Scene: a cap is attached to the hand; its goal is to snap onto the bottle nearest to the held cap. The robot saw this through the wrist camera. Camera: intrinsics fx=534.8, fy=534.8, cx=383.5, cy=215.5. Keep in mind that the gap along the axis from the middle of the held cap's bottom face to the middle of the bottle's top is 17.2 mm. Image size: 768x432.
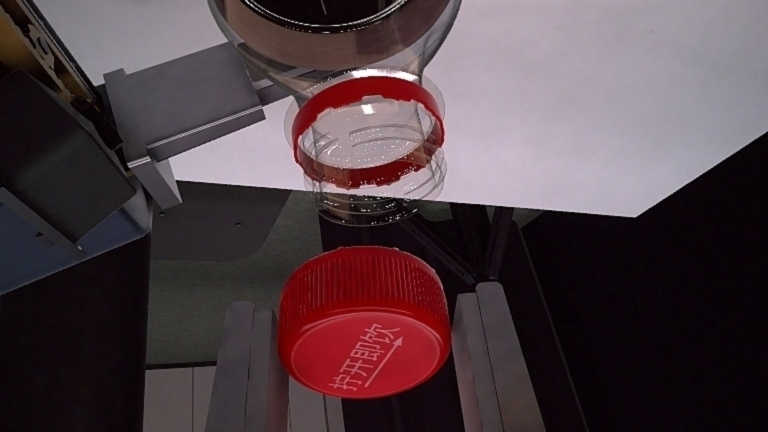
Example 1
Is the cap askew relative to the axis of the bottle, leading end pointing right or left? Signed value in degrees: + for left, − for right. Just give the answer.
-4
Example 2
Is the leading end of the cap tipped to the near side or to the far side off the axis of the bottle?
Far side
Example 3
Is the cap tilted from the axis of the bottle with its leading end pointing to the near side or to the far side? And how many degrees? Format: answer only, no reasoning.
19° to the far side
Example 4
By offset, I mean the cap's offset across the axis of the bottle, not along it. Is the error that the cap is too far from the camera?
Yes
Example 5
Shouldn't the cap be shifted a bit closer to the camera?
Yes
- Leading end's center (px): (362, 300)
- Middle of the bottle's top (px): (379, 195)
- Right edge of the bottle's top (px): (445, 183)
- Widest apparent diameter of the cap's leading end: 161 px
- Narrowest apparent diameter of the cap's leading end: 102 px
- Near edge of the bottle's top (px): (374, 156)
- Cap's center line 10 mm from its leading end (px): (365, 346)
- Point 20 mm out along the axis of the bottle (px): (398, 294)
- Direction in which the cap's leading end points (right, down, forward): [-0.07, -0.68, 0.73]
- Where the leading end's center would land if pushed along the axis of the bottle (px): (350, 219)
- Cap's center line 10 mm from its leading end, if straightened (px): (371, 353)
